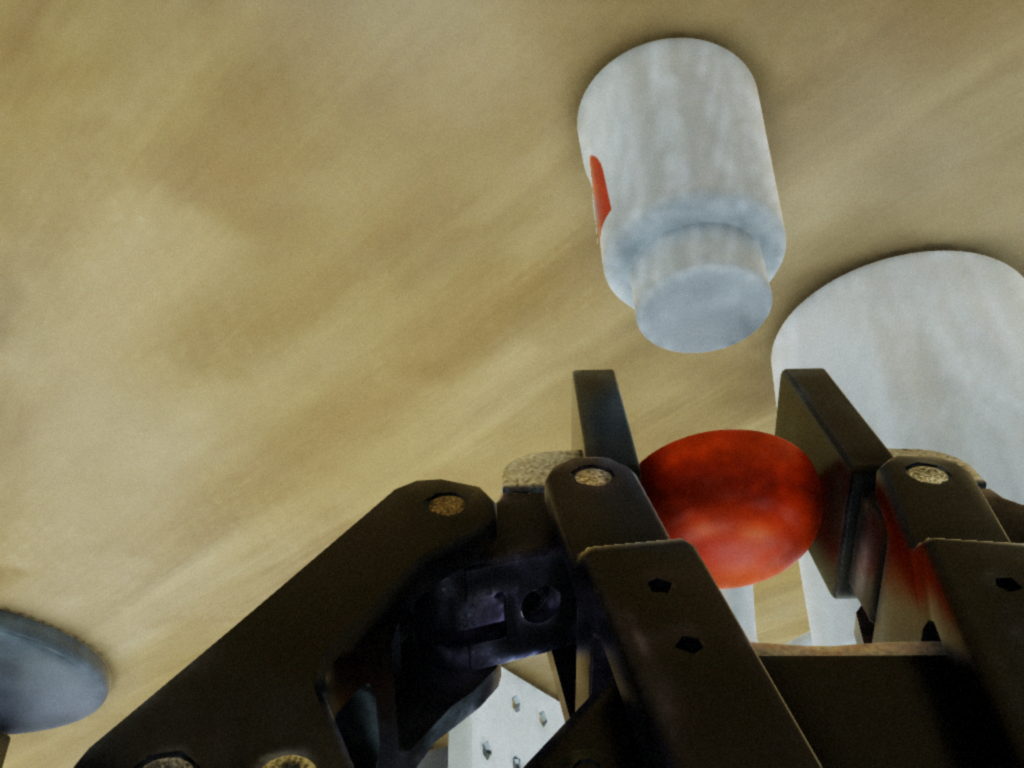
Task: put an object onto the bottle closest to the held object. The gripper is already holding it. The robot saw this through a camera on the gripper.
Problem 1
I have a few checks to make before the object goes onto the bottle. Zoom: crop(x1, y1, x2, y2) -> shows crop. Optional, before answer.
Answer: crop(510, 210, 990, 690)
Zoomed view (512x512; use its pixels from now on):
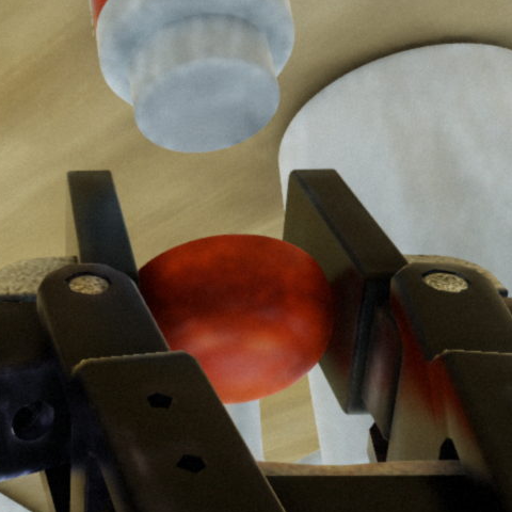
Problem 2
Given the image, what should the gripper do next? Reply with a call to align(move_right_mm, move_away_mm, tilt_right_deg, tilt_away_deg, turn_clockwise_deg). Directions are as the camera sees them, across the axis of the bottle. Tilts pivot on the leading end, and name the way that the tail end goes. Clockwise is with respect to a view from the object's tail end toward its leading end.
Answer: align(2.9, -9.7, -1, 9, 0)
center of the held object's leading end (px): (221, 301)
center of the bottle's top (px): (207, 110)
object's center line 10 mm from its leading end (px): (233, 358)
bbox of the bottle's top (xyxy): [134, 61, 281, 154]
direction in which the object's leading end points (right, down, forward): [-0.01, -0.71, 0.71]
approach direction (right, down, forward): [-0.03, -0.81, 0.59]
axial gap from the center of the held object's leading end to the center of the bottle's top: 27.4 mm
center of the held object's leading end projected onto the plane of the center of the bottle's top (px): (195, 151)
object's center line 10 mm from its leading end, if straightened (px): (232, 364)
